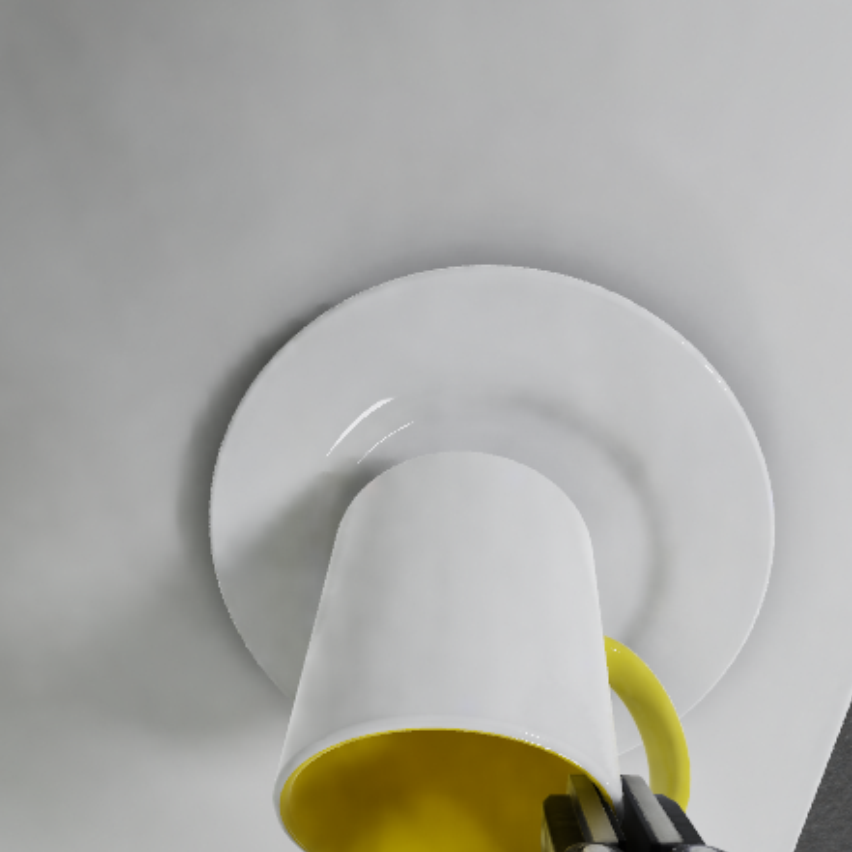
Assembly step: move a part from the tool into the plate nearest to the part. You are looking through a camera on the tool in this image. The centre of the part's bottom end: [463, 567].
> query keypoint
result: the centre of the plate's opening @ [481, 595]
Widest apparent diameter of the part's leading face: 254 px
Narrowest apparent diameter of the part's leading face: 205 px
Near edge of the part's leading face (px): [480, 449]
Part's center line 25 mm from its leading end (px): [459, 620]
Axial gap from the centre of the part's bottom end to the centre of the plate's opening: 7.2 mm
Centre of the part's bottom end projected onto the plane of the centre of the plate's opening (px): [465, 556]
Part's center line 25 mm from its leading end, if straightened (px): [455, 609]
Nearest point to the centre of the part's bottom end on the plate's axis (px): [480, 606]
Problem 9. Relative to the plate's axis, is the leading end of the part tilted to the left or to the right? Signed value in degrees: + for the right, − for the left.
-3.7
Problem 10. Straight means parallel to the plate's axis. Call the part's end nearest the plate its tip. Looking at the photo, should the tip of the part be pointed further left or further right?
It should be pointed further right.
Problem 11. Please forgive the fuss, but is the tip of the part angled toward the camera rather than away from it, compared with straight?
Yes
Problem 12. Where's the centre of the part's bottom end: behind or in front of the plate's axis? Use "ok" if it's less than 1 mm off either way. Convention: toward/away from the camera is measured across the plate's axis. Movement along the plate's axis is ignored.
In front
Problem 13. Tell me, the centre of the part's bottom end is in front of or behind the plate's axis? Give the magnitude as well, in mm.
13.8 mm in front
